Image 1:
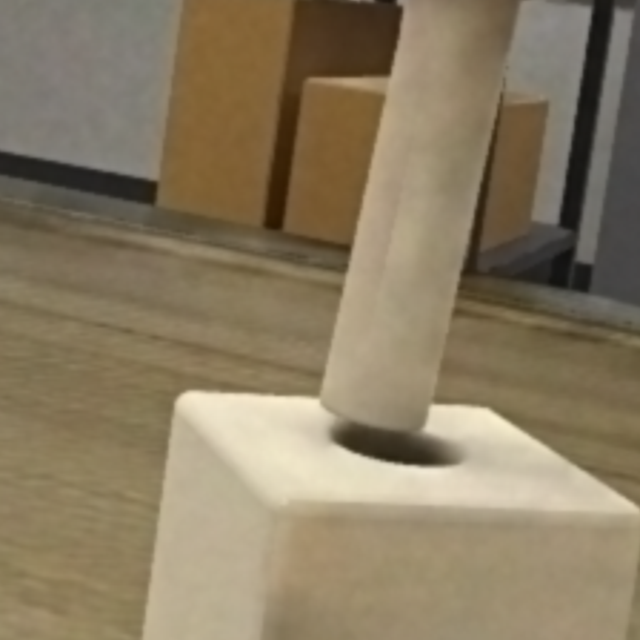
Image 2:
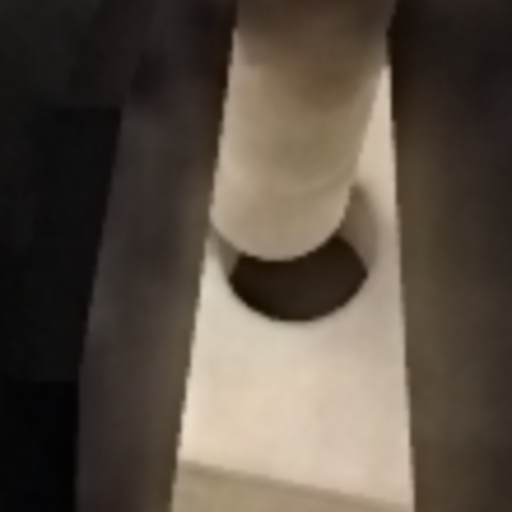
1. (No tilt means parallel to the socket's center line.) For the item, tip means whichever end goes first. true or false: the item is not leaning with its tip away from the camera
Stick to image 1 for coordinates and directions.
true
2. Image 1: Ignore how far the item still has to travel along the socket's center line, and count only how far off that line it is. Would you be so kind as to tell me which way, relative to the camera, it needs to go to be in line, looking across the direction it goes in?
Toward the camera
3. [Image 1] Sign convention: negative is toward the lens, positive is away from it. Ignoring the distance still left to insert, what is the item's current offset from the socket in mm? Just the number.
1
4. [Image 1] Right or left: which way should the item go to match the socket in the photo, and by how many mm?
Right, 3 mm
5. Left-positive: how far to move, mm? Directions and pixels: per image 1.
-3 mm
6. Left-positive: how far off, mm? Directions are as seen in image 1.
3 mm
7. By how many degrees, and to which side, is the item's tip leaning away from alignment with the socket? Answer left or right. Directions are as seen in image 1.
4 degrees, left
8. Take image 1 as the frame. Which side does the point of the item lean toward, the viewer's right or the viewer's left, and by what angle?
The viewer's left, 4°
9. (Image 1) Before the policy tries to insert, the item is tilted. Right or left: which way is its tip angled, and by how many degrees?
Left, 4 degrees
